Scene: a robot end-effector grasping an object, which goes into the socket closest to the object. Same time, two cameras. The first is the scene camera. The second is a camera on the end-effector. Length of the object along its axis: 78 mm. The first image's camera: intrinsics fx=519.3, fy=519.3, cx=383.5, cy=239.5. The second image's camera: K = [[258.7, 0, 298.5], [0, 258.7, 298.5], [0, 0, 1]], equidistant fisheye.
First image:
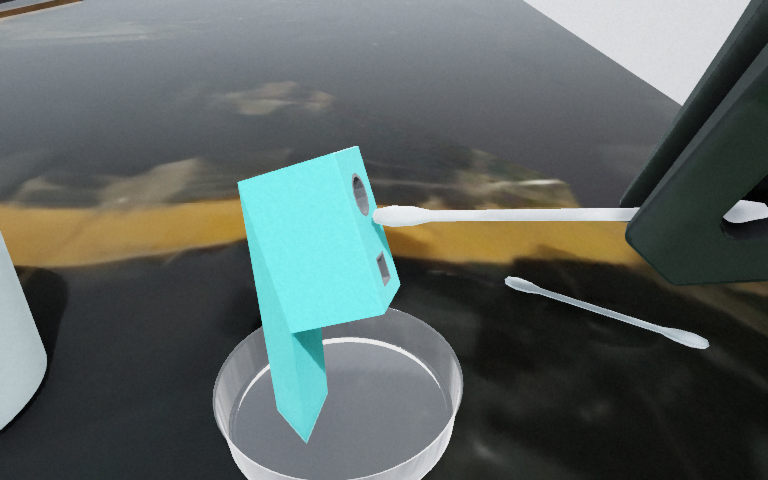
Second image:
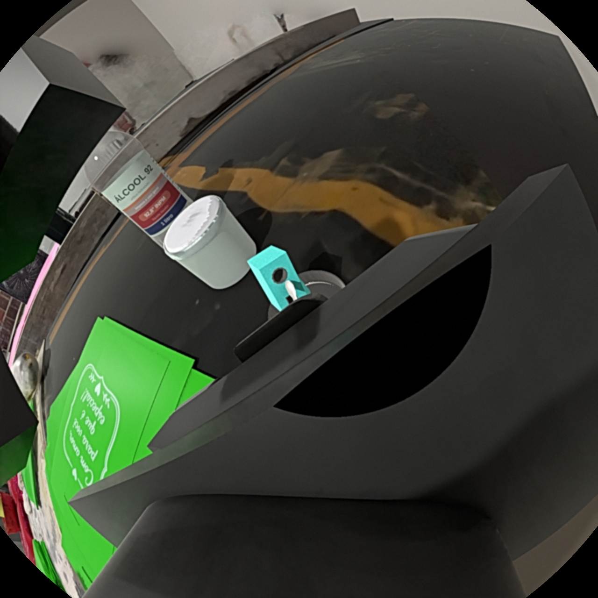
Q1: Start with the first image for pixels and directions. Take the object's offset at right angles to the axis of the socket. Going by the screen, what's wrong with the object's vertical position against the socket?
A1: It's low
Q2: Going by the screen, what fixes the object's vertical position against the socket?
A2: Bring it higher
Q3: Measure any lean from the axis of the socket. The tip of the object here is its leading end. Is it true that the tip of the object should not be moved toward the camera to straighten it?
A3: No
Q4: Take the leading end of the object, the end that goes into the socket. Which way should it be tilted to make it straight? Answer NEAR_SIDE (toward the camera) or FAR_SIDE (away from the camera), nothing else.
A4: NEAR_SIDE
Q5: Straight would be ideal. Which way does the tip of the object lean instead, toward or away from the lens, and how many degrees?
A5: Away from the lens, 15°
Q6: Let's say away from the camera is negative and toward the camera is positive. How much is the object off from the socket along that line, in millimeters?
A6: -3.0 mm
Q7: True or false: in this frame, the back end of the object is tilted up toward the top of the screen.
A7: False
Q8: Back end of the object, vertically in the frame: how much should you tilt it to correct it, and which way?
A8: 12°, up
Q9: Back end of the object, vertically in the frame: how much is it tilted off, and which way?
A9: 12°, down
